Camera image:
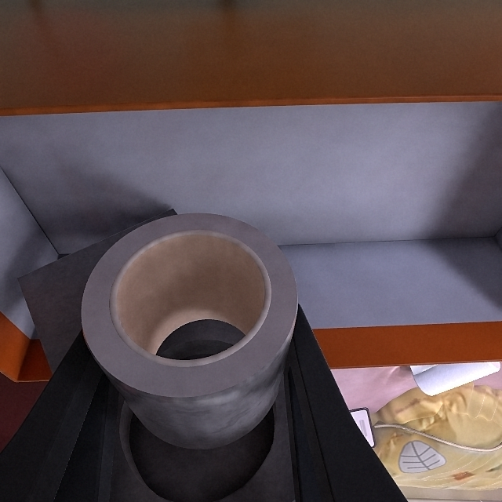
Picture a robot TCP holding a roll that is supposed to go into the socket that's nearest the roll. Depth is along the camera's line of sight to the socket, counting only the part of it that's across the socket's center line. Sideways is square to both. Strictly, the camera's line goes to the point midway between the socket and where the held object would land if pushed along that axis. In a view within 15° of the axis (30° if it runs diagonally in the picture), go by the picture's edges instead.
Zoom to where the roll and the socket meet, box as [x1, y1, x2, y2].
[70, 212, 360, 502]
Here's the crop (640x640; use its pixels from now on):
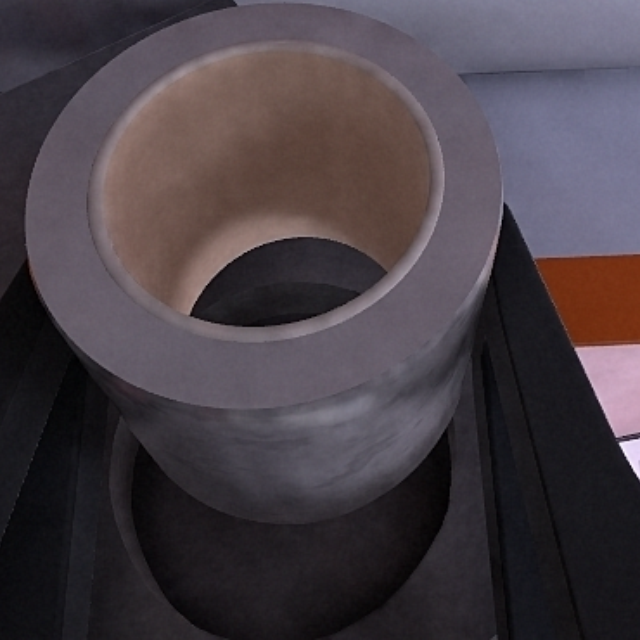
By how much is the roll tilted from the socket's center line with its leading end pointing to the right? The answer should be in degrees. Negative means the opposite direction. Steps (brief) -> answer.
Leading end at x=298, y=340
30 mm back along its center line: x=280, y=234
If it were straight, that would be at x=274, y=237
The difference has a component of 5.5 px to the right
At about 9.39 px/mm, that's 5.5 / 9.39 = 0.6 mm
Its back end leans asin(0.6 / 30) = 1° that way, so its leading end points to the left
Answer: -1
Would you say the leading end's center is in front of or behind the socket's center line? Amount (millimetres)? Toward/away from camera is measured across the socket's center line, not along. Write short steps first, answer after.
Leading end at x=298, y=340, socket at x=285, y=440
Gap along the axis ≈ 21.0 mm
Pushed straight in, it lands at x=310, y=391
Its miss has a component of 37.9 px away from the viewer
Scale that way ≈ 6.56 px/mm
Offset = 37.9 / 6.56 = 5.8 mm
Answer: Behind, 5.8 mm
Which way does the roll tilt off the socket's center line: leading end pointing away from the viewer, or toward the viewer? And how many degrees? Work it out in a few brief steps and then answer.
If it were straight, the roll would be seen about 22° from end-on
It's seen about 22° from end-on
Its back end leans 22 - 22 = 0°
Answer: 0°
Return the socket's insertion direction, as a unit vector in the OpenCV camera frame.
[-0.01, 0.61, 0.79]
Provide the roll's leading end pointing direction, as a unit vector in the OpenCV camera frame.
[-0.02, 0.62, 0.78]
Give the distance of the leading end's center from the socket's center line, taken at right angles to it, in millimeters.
8.1 mm
